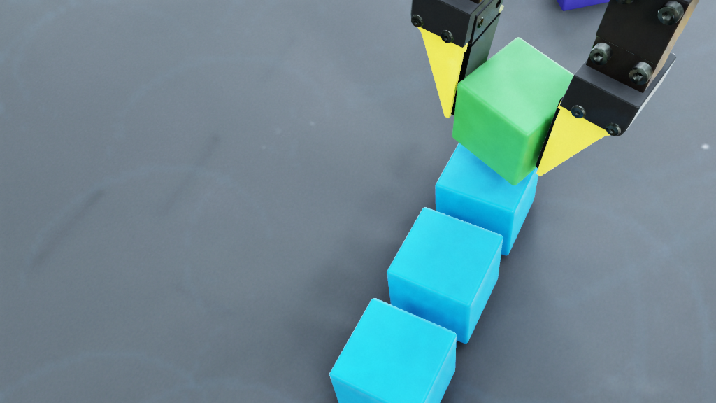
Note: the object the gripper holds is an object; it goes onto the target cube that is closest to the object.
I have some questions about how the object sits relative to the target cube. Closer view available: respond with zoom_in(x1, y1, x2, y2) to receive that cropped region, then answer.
zoom_in(320, 40, 550, 270)
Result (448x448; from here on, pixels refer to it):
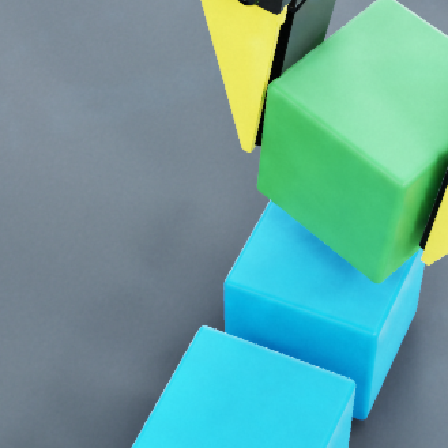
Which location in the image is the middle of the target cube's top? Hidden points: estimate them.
[328, 249]
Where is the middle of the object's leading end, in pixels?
[369, 191]
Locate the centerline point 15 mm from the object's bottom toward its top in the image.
[381, 140]
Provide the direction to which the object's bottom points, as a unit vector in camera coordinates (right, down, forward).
[0.05, 0.52, 0.86]
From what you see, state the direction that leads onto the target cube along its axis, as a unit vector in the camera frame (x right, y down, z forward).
[0.10, 0.58, 0.81]
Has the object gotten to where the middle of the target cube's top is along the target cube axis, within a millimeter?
no
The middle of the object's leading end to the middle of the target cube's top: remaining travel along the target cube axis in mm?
8.1 mm
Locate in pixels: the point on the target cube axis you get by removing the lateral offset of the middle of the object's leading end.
[331, 221]
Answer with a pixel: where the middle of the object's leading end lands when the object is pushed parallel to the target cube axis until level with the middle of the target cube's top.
[366, 219]
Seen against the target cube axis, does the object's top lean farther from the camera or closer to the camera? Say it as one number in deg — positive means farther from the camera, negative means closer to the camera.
-4
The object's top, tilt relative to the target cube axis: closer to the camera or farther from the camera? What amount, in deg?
4° closer
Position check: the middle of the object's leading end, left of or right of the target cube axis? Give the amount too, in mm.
6.4 mm right
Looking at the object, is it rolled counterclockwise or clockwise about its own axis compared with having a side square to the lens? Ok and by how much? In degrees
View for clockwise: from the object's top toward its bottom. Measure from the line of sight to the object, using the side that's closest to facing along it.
31° clockwise
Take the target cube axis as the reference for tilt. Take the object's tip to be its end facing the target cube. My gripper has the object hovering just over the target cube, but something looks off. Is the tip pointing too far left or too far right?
Too far left.
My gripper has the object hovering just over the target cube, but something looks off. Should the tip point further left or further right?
Further right.
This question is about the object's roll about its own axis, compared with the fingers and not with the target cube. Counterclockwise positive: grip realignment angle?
+12°
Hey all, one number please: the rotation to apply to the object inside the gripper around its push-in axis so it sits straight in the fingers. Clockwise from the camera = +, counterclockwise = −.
-12°
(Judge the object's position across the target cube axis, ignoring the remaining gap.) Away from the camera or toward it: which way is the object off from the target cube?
away
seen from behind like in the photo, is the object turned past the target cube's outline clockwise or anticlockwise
clockwise
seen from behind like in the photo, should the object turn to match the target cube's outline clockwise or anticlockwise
anticlockwise
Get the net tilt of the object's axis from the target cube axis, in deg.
5
